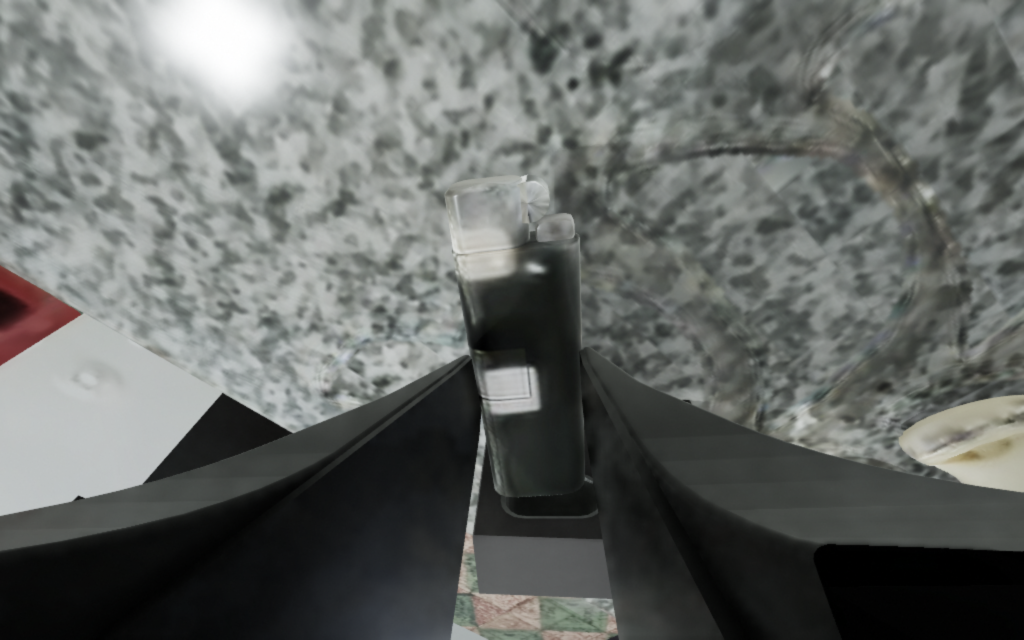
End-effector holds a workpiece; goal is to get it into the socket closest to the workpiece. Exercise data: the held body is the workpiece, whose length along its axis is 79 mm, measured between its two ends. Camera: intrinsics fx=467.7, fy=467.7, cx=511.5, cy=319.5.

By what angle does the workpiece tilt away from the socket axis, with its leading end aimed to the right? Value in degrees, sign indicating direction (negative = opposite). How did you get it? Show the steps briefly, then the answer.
Leading end at [539, 480]
50 mm back along its center line: [521, 316]
If it were straight, that would be at [540, 321]
The difference has a component of 19.2 px to the left
At about 4.71 px/mm, that's 19.2 / 4.71 = 4.1 mm
Its tail end leans asin(4.1 / 50) = 5° that way, so its leading end points to the right
So: 5
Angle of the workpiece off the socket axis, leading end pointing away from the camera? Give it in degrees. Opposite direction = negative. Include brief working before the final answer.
If it were straight, the workpiece would be seen about 39° from end-on
It's seen about 42° from end-on
Its tail end leans 42 - 39 = 3° further from the camera, so its leading end points nearer to the camera
So: -3
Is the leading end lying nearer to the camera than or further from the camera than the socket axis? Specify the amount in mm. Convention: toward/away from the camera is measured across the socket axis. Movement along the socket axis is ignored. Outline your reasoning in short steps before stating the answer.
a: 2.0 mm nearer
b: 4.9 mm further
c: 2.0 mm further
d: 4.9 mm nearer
Leading end at [539, 480], socket at [553, 494]
Gap along the axis ≈ 2.8 mm
Pushed straight in, it lands at [539, 487]
Its miss has a component of 6.2 px further from the camera
Scale that way ≈ 3.13 px/mm
Offset = 6.2 / 3.13 = 2.0 mm
So: c
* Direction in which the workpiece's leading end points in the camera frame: [0.11, 0.87, 0.48]
